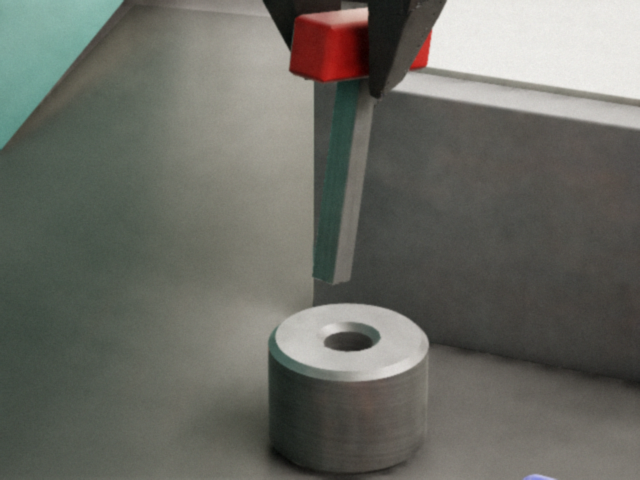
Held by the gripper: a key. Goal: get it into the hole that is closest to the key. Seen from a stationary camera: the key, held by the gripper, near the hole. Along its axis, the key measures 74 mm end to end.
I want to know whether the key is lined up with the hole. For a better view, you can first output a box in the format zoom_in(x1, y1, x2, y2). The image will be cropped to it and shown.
zoom_in(250, 140, 470, 360)
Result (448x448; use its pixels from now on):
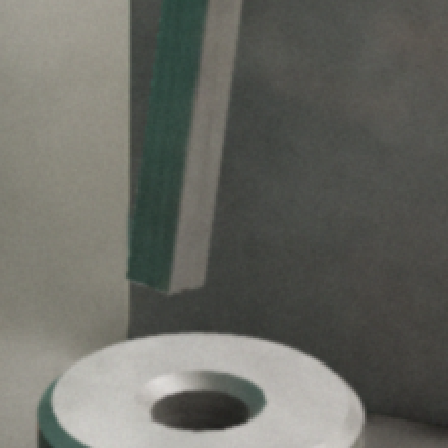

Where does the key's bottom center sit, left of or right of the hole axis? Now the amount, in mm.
left, 5 mm

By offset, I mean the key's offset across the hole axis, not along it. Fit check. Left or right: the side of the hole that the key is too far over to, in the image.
Left

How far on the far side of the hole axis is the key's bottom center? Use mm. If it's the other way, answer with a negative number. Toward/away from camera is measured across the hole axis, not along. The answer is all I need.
3

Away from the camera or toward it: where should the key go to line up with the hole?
Toward it

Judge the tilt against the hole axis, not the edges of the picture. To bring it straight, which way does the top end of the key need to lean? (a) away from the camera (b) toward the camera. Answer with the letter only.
b

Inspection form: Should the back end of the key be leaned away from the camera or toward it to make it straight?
The back end should be leaned 9° toward the camera.

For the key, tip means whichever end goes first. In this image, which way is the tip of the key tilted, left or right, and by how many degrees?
Left, 7 degrees

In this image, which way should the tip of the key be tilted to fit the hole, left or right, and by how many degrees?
Right, 7 degrees

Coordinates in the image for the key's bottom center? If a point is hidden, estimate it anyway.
(164, 283)

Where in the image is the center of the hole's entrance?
(200, 400)

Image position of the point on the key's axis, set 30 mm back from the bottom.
(193, 68)

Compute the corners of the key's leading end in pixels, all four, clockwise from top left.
(122, 280), (160, 271), (206, 287), (169, 296)

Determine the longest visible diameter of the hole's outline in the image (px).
123 px

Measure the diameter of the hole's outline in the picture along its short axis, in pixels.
57 px

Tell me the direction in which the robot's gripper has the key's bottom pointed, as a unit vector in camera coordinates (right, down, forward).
[-0.13, 0.95, 0.28]

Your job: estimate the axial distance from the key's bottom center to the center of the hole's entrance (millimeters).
16 mm

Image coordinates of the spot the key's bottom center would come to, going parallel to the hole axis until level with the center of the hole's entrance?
(163, 388)
